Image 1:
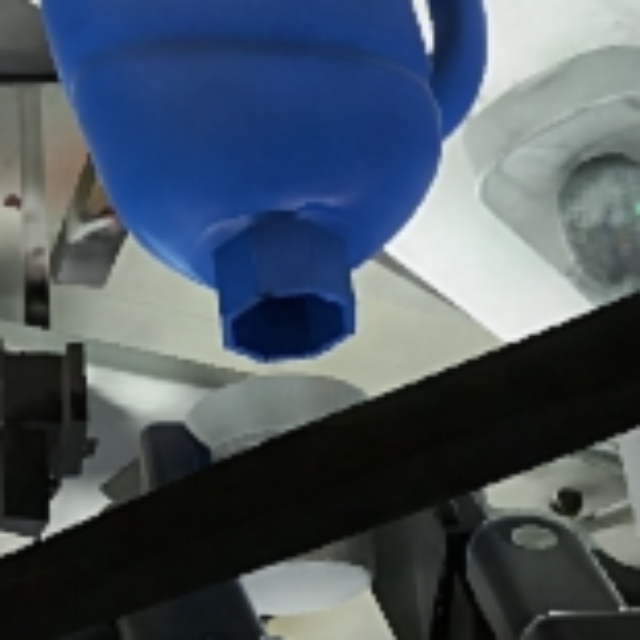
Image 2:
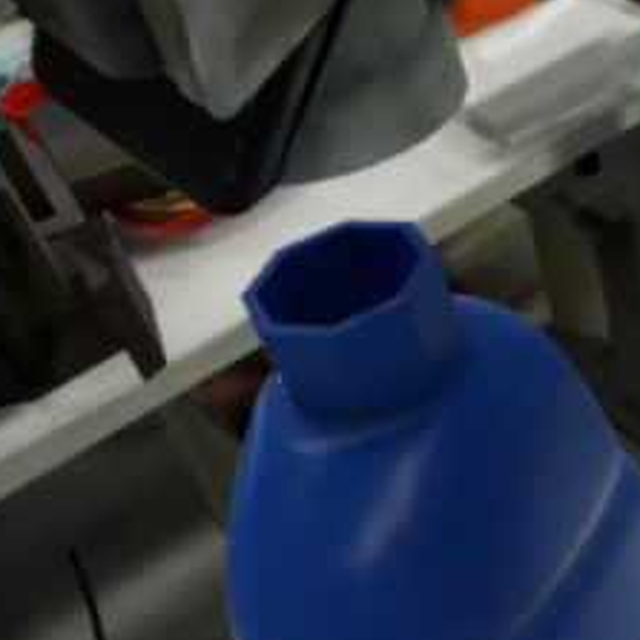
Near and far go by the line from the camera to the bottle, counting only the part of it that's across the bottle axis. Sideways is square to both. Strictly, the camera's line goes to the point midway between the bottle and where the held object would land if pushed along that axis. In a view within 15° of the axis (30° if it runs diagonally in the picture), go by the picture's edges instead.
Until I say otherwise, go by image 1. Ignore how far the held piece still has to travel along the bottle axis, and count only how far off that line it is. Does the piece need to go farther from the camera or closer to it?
Farther from the camera, by 4.3 mm.

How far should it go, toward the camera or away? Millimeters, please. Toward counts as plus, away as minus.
-4.3 mm

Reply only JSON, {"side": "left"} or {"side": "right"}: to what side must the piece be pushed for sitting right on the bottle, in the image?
{"side": "right"}
